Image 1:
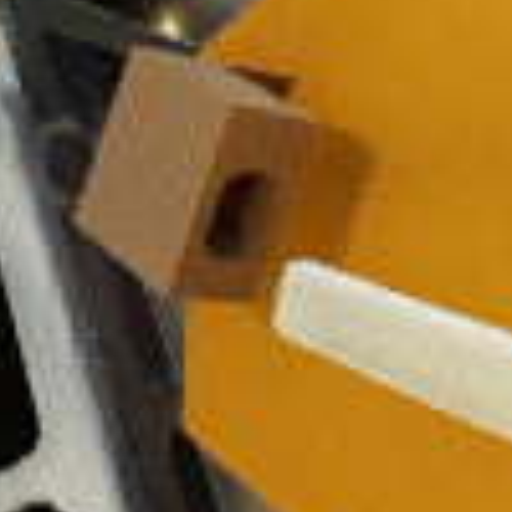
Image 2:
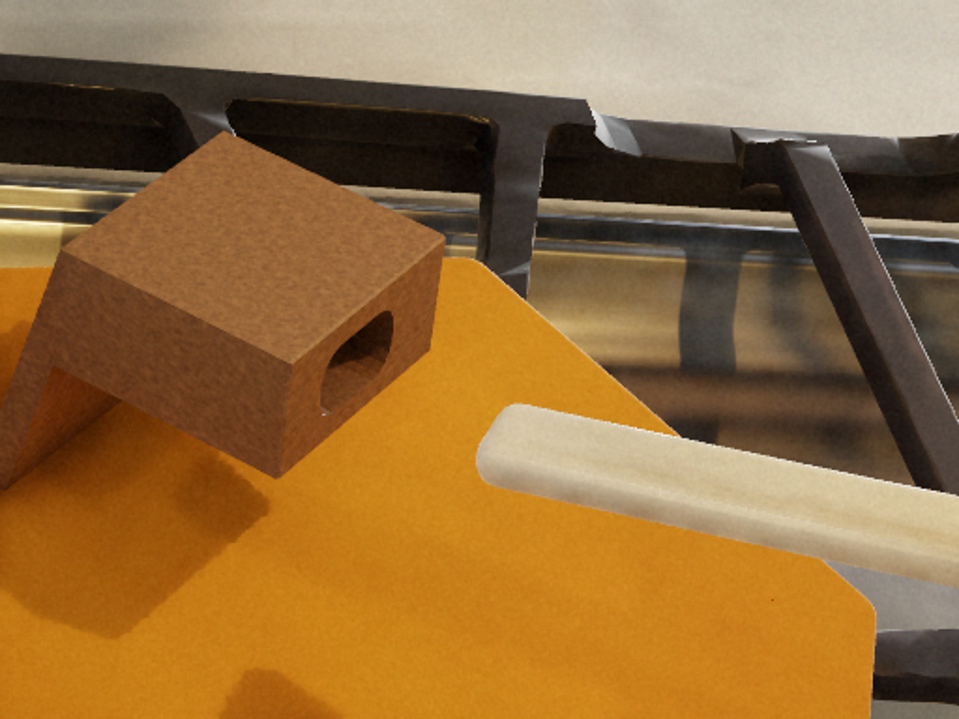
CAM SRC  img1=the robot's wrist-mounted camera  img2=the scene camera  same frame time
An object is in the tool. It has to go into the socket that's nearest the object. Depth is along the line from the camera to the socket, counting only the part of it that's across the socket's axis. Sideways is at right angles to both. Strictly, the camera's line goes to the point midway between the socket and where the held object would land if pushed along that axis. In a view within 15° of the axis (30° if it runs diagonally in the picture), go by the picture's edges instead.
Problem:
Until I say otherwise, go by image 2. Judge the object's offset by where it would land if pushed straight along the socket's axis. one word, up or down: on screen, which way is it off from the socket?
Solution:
down
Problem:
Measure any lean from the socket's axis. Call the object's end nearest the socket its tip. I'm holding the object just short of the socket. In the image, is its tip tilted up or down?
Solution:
Down
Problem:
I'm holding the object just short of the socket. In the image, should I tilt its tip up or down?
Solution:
Up
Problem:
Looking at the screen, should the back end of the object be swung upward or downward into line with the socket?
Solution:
downward
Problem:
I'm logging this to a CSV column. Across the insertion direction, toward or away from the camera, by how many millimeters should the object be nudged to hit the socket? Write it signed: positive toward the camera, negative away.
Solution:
-7.0
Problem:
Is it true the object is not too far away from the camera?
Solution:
Yes
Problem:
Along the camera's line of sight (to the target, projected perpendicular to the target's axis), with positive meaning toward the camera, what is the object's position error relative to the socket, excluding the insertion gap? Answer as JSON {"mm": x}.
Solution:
{"mm": 7.0}
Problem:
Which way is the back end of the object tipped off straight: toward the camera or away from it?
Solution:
The back end is tipped away from the camera.
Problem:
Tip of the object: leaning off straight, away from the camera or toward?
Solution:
Toward
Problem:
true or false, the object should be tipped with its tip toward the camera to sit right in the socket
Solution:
false
